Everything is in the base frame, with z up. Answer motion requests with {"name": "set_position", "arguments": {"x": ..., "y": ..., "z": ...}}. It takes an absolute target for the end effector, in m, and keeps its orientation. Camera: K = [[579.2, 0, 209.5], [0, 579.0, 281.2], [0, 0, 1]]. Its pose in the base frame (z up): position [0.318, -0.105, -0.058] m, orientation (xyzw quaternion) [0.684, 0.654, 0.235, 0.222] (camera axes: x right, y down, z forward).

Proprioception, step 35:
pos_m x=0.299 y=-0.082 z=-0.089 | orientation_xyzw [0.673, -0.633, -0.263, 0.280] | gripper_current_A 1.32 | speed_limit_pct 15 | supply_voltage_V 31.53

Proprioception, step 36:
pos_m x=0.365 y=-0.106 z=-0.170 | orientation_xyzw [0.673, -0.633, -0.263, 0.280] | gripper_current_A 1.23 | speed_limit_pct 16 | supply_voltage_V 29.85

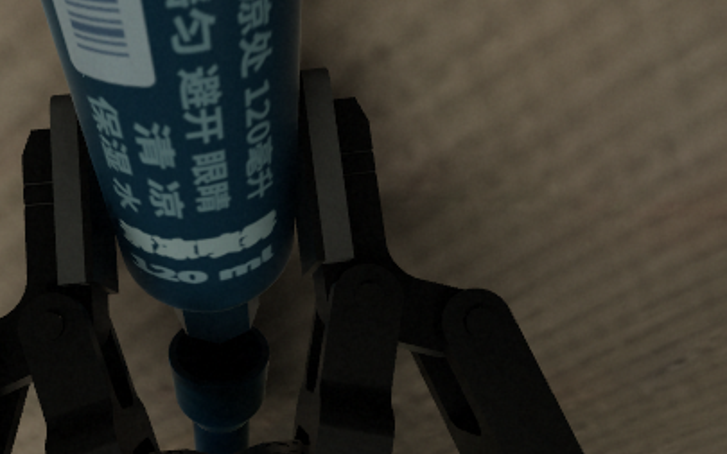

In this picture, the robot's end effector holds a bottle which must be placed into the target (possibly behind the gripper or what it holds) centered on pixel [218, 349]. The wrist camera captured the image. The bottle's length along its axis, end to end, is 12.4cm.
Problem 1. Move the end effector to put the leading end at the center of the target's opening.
{"name": "set_position", "arguments": {"x": 0.378, "y": -0.106, "z": -0.168}}
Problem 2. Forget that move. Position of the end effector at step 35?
x=0.299 y=-0.082 z=-0.089
